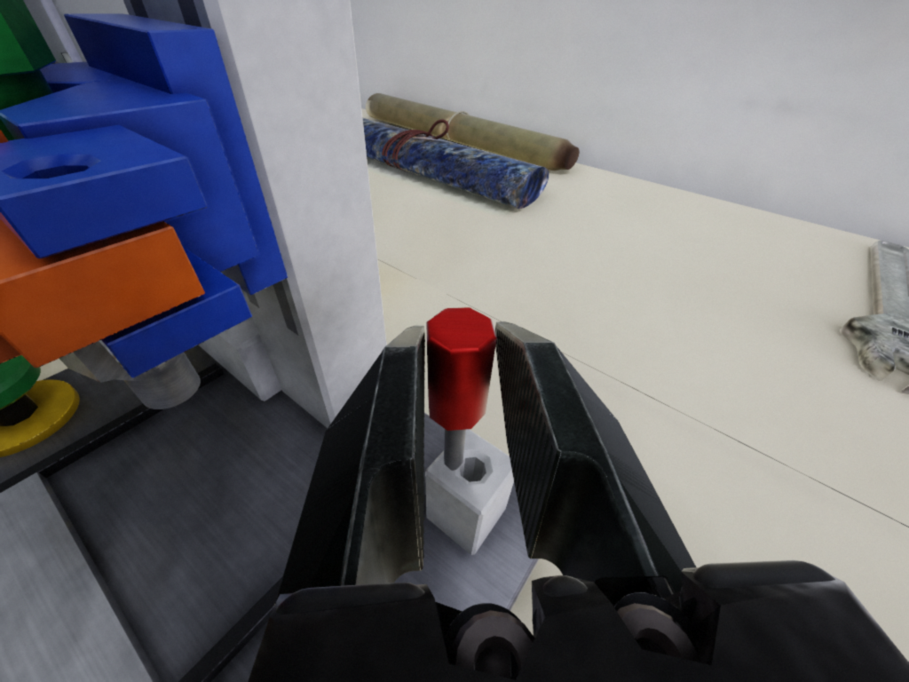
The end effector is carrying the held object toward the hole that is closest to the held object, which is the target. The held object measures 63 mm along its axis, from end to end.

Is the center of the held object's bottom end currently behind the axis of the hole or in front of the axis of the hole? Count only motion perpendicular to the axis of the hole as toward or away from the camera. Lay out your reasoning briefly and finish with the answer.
Lower end at (452, 467), hole at (472, 466)
Gap along the axis ≈ 2.9 mm
Pushed straight in, it lands at (452, 471)
Its miss has a component of 8.1 px toward the viewer
Scale that way ≈ 2.7 px/mm
Offset = 8.1 / 2.7 = 3.0 mm
So: in front
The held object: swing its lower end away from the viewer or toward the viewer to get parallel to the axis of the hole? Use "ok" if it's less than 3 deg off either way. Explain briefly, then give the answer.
If it were straight, the held object would be seen about 29° from end-on
It's seen about 28° from end-on
Its top leans 29 - 28 = 1° toward the viewer, so its lower end points away from the viewer
So: ok
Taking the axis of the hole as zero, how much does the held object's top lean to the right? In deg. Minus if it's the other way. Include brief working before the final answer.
Lower end at (452, 467)
50 mm back along its center line: (458, 366)
If it were straight, that would be at (460, 363)
The difference has a component of 1.6 px to the left
At about 4.1 px/mm, that's 1.6 / 4.1 = 0.4 mm
Its top leans asin(0.4 / 50) = 0° that way
So: 0
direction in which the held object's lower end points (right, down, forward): [-0.03, 0.72, 0.69]
